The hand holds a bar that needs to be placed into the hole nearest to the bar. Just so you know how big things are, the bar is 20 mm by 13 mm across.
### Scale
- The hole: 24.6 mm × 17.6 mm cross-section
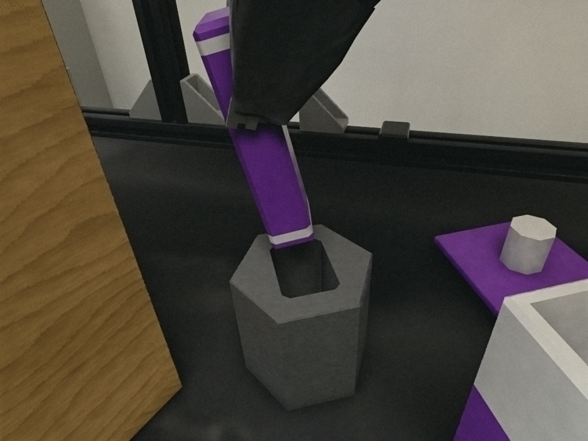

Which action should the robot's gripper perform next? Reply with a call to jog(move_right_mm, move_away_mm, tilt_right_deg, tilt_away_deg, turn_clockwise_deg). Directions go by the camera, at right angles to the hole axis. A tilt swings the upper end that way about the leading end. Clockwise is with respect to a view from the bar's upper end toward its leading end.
jog(2.4, -8.8, 12, -1, -9)
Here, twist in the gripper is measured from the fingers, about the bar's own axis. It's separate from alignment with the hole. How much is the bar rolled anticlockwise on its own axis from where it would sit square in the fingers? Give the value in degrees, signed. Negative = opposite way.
-7
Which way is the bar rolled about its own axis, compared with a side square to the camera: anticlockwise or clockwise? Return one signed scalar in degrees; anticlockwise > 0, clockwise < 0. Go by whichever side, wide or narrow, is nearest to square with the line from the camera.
-8
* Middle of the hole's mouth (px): [302, 266]
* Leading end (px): [293, 228]
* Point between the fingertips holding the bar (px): [264, 90]
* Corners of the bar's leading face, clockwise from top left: [273, 215], [310, 206], [315, 243], [273, 253]
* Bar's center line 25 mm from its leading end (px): [270, 160]
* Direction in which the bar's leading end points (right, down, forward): [0.25, 0.79, 0.56]
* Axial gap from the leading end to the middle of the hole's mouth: 8 mm
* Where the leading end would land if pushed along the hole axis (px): [294, 248]
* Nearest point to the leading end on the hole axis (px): [301, 245]
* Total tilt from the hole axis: 12 degrees
